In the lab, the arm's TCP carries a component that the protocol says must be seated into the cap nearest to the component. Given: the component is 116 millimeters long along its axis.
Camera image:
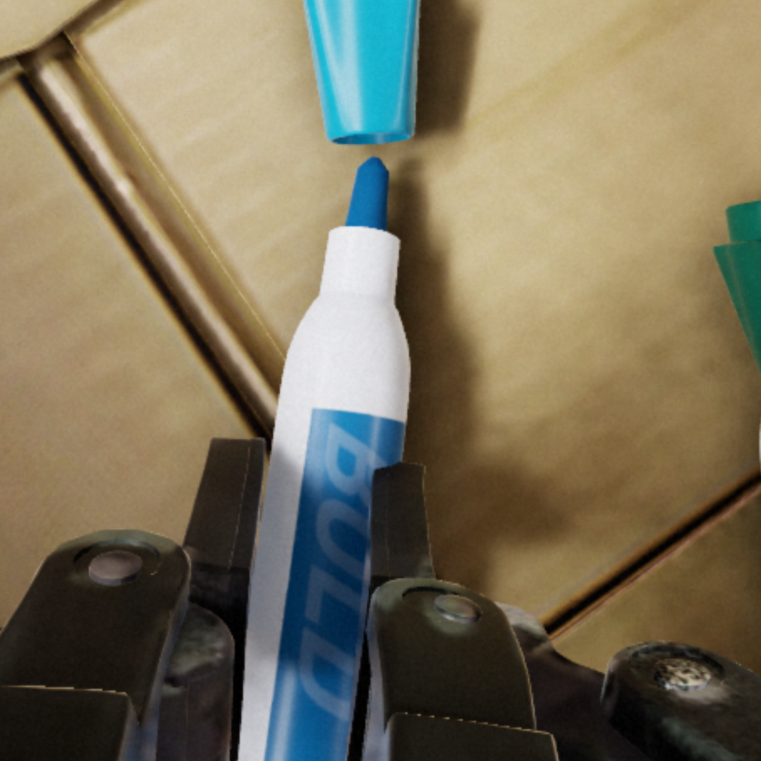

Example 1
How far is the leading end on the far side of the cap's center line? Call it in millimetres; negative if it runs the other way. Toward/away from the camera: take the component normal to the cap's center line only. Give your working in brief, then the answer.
Leading end at (374, 158), cap at (370, 138)
Gap along the axis ≈ 2.5 mm
Pushed straight in, it lands at (373, 141)
Its miss has a component of 2.7 px farther from the camera
Scale that way ≈ 0.93 px/mm
Offset = 2.7 / 0.93 = 2.9 mm
Final answer: 2.9
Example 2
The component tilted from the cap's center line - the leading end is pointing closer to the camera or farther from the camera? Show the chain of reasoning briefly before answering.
If it were straight, the component would be seen about 84° from end-on
It's seen about 69° from end-on
Its rear end leans 84 - 69 = 15° closer to the camera, so its leading end points farther from the camera
Final answer: farther
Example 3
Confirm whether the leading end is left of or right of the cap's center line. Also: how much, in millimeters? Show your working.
Leading end at (374, 158), cap at (370, 138)
Gap along the axis ≈ 2.5 mm
Pushed straight in, it lands at (373, 141)
Its miss has a component of 2.6 px right
Scale that way ≈ 7.0 px/mm
Offset = 2.6 / 7.0 = 0.4 mm
Final answer: 0.4 mm right
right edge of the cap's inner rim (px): (409, 136)
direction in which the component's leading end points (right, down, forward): [0.11, -0.96, 0.26]
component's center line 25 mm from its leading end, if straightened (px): (385, 331)
